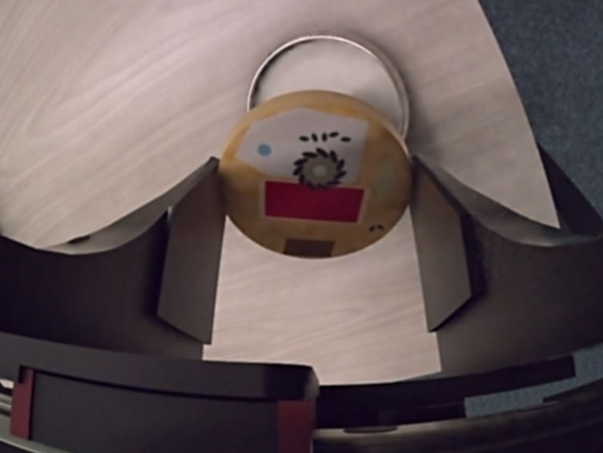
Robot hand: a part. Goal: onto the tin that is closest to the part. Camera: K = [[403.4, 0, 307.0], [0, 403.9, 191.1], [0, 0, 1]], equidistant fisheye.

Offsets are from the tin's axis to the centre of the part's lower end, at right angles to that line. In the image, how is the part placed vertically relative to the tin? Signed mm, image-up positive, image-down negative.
-17.4 mm
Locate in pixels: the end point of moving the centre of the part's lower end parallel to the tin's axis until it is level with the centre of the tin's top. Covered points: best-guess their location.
x=327, y=157
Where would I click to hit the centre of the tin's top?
x=321, y=116
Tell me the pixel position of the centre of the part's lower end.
x=314, y=177
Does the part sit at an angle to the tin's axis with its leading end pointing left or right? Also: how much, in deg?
Left, 13.4°
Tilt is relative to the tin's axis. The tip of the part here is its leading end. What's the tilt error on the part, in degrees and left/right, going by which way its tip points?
13.4° left
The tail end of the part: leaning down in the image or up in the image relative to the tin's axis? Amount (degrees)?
Down, 14.4°
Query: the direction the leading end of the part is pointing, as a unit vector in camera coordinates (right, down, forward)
[0.02, -0.62, 0.78]
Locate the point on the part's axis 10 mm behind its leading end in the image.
x=314, y=194
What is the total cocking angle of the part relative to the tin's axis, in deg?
19.9°
